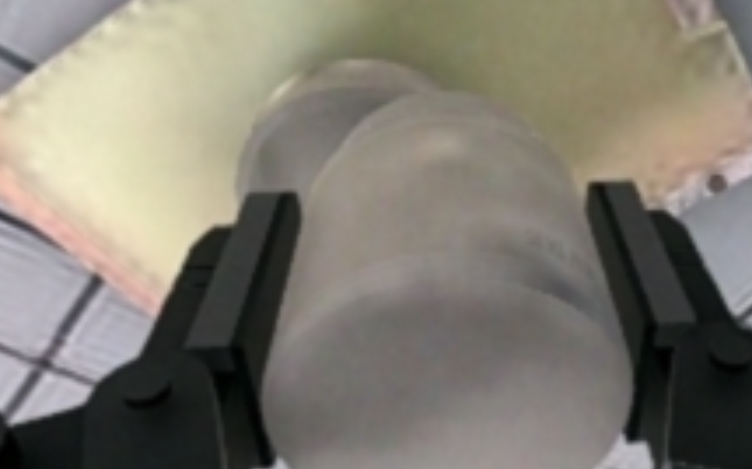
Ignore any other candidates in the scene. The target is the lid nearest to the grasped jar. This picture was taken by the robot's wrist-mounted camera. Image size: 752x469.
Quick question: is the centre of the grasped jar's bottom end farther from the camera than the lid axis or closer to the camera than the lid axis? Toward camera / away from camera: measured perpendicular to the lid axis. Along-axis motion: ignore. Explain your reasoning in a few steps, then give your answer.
Leading end at (445, 194), lid at (365, 201)
Gap along the axis ≈ 2.3 mm
Pushed straight in, it lands at (445, 187)
Its miss has a component of 17.5 px closer to the camera
Scale that way ≈ 4.47 px/mm
Offset = 17.5 / 4.47 = 3.9 mm
Answer: Closer
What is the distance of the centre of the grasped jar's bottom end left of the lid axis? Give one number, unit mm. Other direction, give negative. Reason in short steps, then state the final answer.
Leading end at (445, 194), lid at (365, 201)
Gap along the axis ≈ 2.3 mm
Pushed straight in, it lands at (445, 187)
Its miss has a component of 79.2 px right
Scale that way ≈ 5.37 px/mm
Offset = 79.2 / 5.37 = 14.7 mm
Answer: -14.7
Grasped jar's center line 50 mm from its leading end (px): (452, 399)
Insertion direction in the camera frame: [-0.11, -0.57, 0.82]
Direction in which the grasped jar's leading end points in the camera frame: [-0.10, -0.56, 0.82]
